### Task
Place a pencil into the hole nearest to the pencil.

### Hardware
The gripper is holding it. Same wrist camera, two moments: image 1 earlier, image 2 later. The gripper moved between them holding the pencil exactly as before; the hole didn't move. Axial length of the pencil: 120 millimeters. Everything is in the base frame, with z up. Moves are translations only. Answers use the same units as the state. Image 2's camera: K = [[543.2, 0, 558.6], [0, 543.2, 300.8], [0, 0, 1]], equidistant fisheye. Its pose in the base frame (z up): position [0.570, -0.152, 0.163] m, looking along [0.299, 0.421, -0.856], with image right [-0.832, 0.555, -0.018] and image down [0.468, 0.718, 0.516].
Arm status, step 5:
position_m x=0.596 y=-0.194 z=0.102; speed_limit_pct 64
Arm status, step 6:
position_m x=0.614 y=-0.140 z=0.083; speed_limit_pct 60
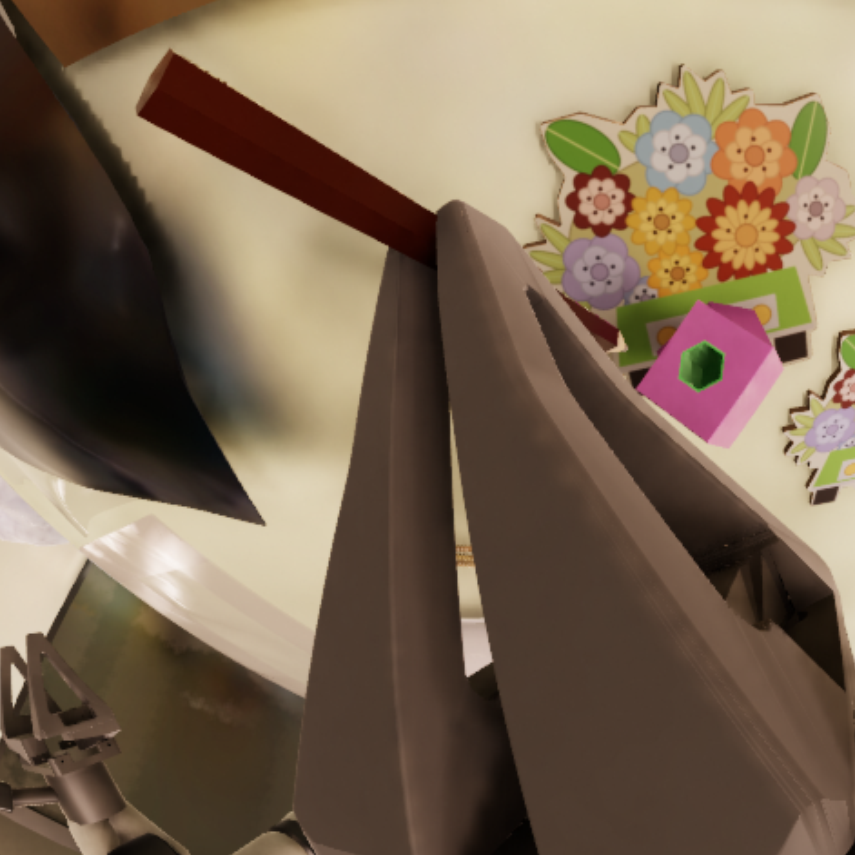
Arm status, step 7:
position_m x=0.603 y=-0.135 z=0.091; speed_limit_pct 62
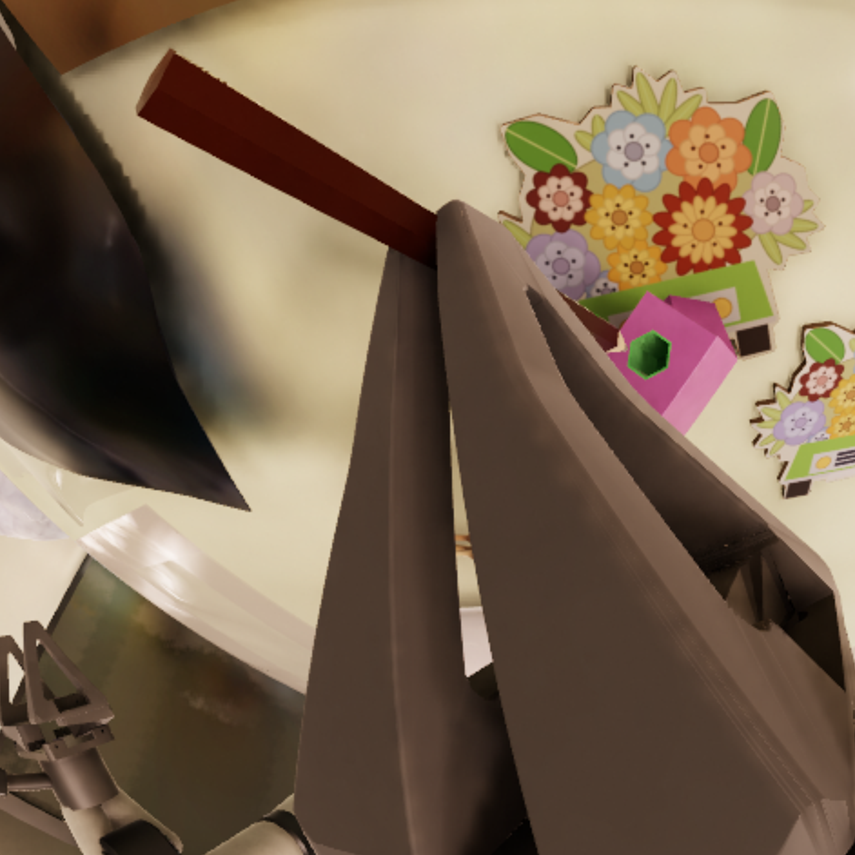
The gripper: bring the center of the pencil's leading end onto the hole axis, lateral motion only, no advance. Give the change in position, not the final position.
x=-0.004 y=0.001 z=0.002
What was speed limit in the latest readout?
62%
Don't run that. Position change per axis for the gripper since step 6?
x=-0.011 y=0.005 z=0.008
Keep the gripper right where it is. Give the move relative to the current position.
x=0.000 y=0.000 z=0.000
